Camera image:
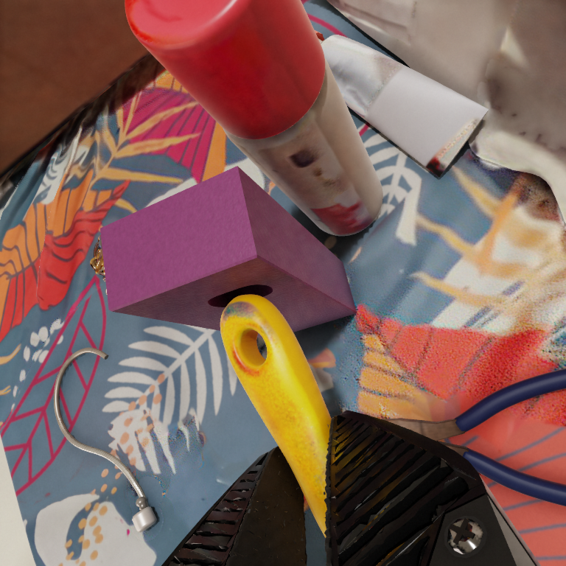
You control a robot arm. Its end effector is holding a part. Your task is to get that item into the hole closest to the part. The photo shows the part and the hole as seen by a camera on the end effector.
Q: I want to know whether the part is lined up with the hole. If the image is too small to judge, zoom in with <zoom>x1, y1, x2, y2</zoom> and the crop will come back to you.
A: <zoom>100, 200, 430, 530</zoom>
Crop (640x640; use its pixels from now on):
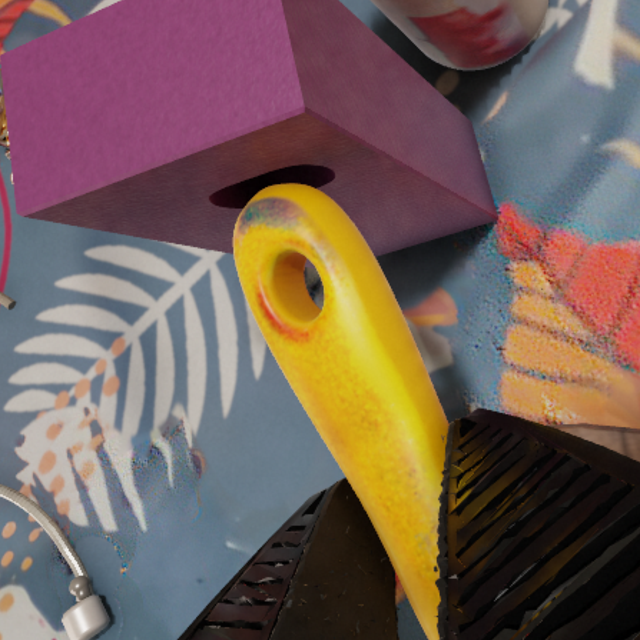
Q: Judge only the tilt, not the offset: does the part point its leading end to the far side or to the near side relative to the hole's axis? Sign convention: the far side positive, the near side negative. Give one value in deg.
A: 1
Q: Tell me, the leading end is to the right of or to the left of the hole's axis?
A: Left
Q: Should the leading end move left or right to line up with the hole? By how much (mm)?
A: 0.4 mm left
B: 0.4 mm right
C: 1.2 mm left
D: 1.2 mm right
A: D
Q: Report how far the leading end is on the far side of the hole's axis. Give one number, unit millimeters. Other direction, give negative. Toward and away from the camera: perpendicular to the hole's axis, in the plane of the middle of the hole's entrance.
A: -10.1
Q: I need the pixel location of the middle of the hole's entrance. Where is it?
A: [272, 187]
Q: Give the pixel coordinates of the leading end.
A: [265, 188]
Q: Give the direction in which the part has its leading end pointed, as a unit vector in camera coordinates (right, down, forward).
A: [-0.46, -0.85, 0.26]
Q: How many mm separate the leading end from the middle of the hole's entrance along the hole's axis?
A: 2.8 mm
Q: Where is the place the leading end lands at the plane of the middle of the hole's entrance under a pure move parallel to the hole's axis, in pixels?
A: [261, 170]
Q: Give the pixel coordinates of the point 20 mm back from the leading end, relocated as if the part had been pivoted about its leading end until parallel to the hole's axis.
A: [291, 320]
